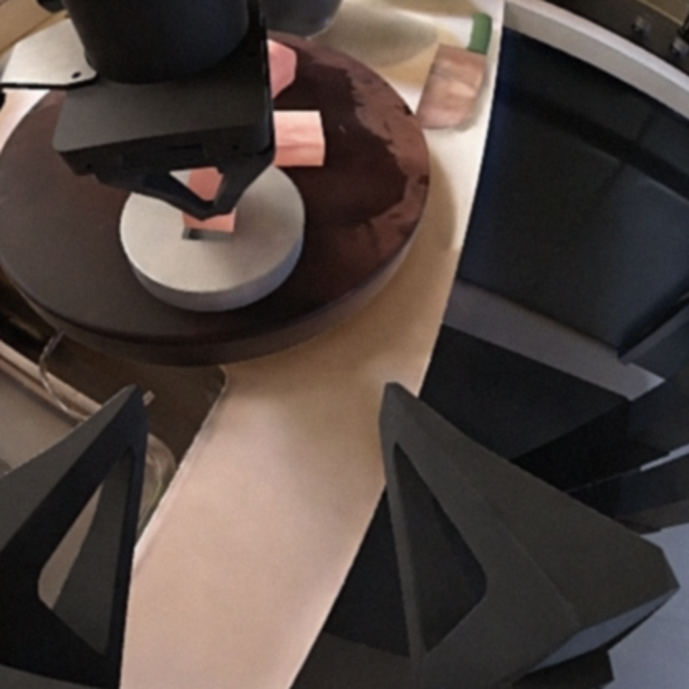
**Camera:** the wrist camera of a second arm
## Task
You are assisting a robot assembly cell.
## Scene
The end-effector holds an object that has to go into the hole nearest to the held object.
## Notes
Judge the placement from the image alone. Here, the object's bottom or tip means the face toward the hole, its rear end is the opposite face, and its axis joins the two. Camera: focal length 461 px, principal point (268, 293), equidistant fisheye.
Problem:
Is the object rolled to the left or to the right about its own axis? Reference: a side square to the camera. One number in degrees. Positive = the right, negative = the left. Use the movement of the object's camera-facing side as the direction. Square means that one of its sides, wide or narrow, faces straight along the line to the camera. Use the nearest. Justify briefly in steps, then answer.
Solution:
Across its bottom, its midline runs from (191, 198) to (236, 202)
Square to the camera, that would run from (190, 201) to (236, 199)
So it's rolled about 10° to the left
Final answer: -10
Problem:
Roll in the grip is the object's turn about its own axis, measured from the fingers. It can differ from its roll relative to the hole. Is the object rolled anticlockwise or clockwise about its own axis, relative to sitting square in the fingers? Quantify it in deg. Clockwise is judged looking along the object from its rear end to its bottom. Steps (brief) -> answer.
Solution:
Across its bottom, its midline runs from (191, 198) to (236, 202)
Square in the fingers, that would run from (190, 200) to (236, 200)
So it's rolled about 7° clockwise
Final answer: Clockwise, 7°
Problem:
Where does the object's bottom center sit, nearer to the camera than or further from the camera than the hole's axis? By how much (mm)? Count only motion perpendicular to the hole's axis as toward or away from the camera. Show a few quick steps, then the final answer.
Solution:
Bottom at (213, 200), hole at (210, 211)
Gap along the axis ≈ 7.5 mm
Pushed straight in, it lands at (215, 209)
Its miss has a component of 1.6 px further from the camera
Scale that way ≈ 1.36 px/mm
Offset = 1.6 / 1.36 = 1.2 mm
Final answer: Further, 1.2 mm
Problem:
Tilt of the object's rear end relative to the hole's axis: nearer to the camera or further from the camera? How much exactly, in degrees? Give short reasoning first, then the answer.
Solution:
Bottom at (213, 200)
10 mm back along its center line: (213, 189)
If it were straight, that would be at (212, 187)
The difference has a component of 2.3 px nearer to the camera
At about 1.37 px/mm, that's 2.3 / 1.37 = 1.7 mm
Its rear end leans asin(1.7 / 10) = 10° that way, so its bottom points further from the camera
Final answer: Nearer, 10°
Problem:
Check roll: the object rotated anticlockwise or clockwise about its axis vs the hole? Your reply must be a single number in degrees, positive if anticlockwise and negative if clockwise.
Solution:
0
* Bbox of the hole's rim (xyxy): [181, 184, 238, 242]
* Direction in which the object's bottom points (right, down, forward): [-0.08, 0.38, 0.92]
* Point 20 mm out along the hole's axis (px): (207, 186)
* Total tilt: 10°
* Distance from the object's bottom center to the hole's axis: 2.7 mm
